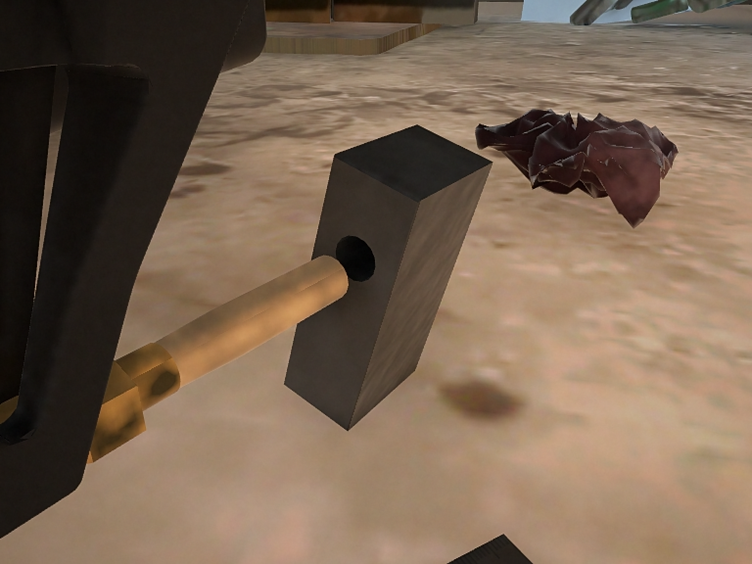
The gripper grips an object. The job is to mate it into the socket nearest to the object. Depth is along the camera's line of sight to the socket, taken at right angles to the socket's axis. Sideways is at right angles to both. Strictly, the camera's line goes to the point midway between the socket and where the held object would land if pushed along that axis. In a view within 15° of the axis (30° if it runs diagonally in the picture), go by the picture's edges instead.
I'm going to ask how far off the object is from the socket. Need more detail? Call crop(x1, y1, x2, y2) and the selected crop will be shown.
crop(200, 180, 410, 390)
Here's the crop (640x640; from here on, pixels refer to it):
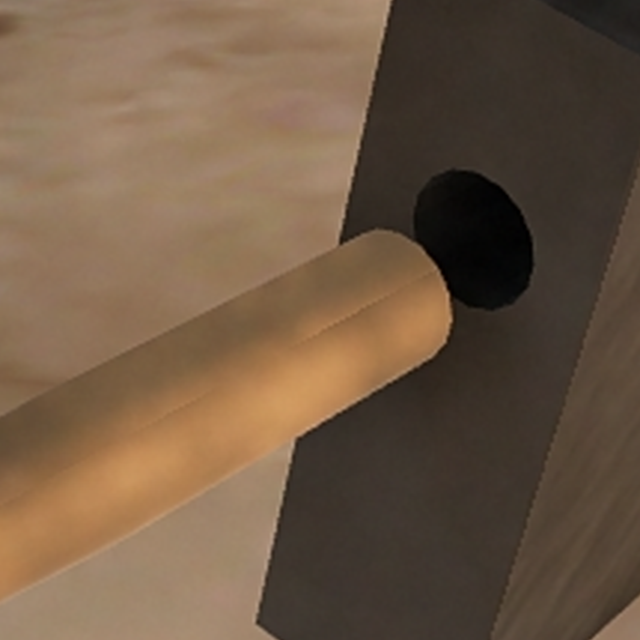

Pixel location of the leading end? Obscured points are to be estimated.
(395, 296)

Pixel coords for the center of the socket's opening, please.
(472, 240)

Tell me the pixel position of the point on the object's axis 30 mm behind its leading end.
(105, 454)

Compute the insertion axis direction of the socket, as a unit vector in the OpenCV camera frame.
[0.56, -0.36, 0.74]

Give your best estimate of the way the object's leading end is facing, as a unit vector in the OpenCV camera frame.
[0.58, -0.35, 0.74]

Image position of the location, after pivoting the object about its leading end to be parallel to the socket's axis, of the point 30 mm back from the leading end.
(113, 462)

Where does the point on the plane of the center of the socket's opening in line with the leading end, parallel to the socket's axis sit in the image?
(465, 255)

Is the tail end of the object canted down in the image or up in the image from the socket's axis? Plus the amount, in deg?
up, 1.3°

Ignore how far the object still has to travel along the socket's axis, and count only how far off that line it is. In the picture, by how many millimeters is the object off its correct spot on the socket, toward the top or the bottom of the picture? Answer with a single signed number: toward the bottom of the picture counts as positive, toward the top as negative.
+0.7 mm

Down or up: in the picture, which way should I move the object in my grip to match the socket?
up

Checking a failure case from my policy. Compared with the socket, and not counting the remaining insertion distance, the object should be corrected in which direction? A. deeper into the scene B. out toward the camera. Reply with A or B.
B

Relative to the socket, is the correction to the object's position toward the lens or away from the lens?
Toward the lens

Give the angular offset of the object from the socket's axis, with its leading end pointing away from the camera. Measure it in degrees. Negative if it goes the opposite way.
-0.6

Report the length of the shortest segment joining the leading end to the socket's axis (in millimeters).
1.6 mm
